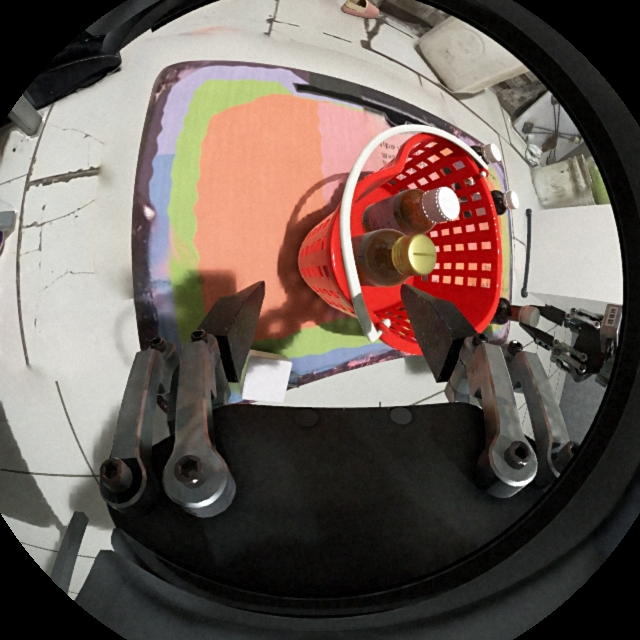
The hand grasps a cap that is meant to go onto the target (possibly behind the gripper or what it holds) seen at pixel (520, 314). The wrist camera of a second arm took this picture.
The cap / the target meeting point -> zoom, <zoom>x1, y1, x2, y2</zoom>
<zoom>460, 260, 560, 360</zoom>
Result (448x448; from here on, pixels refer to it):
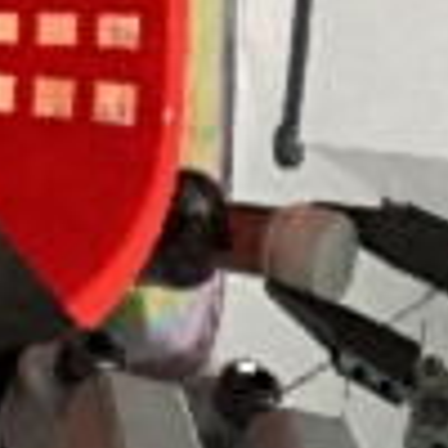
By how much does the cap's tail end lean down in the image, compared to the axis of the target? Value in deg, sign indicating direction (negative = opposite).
5
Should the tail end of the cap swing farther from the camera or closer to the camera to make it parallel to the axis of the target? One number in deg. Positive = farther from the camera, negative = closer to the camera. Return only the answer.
9
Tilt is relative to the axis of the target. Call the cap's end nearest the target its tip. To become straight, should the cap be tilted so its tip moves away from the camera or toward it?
It should be tilted so its tip moves toward the camera.
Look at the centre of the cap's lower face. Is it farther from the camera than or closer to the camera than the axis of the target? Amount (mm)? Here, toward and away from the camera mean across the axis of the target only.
Can't tell exactly from this view: probably between 9 mm closer and 9 mm farther. A closer look or another angle would help.
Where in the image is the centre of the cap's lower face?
(285, 250)
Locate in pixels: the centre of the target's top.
(272, 242)
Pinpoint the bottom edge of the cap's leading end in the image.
(276, 297)
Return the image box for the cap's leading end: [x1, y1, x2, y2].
[261, 202, 309, 297]
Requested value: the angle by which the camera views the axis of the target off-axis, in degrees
67 degrees
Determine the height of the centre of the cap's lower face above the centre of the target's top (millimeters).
6 mm
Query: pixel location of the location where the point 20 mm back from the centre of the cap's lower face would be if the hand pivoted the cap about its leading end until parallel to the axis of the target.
(337, 258)
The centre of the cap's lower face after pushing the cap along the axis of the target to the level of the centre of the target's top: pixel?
(271, 247)
